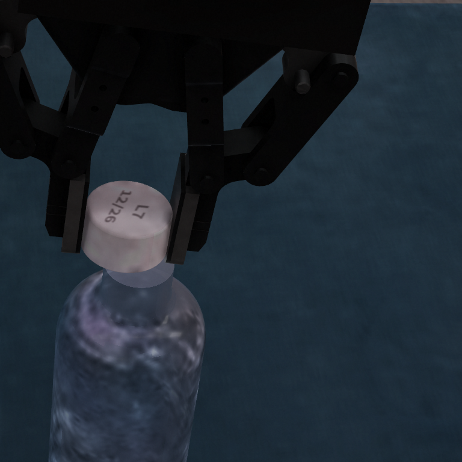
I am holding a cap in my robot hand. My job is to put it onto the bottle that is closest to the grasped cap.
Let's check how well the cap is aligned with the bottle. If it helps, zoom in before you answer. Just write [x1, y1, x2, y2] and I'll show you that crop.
[30, 150, 210, 330]
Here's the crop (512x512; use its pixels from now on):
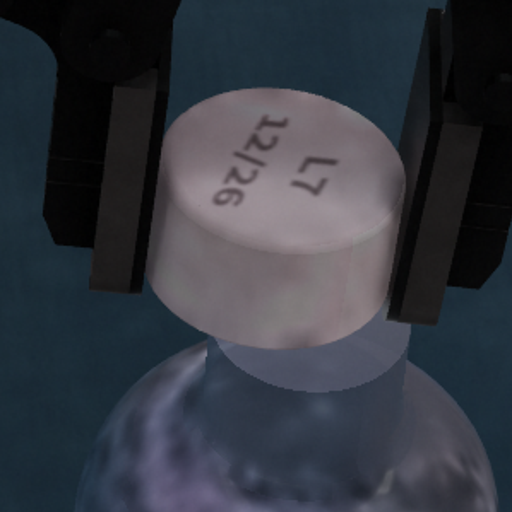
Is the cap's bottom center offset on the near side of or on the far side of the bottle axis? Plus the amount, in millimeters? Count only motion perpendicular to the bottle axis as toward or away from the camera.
Far side, 4 mm
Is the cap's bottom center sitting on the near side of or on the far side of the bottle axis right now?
Far side
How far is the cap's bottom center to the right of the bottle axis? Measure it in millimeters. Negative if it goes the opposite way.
-6
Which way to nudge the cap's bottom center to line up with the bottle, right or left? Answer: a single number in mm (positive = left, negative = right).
-6
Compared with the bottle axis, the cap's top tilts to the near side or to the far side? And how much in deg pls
Far side, 3°
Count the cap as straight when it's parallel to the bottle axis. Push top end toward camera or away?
toward
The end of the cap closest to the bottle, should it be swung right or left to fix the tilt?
It should be swung right.
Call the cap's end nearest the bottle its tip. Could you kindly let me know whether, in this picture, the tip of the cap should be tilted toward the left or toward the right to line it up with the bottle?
The tip should be tilted toward the right.
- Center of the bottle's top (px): (310, 319)
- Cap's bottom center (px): (266, 266)
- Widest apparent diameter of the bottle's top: 199 px
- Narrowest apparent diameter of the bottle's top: 139 px
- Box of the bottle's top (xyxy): [211, 251, 408, 390]
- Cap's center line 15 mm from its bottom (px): (280, 178)
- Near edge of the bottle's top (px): (303, 391)
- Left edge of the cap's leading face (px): (142, 249)
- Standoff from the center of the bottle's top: 5 mm
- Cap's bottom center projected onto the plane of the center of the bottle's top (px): (263, 293)
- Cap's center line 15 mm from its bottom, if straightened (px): (273, 181)
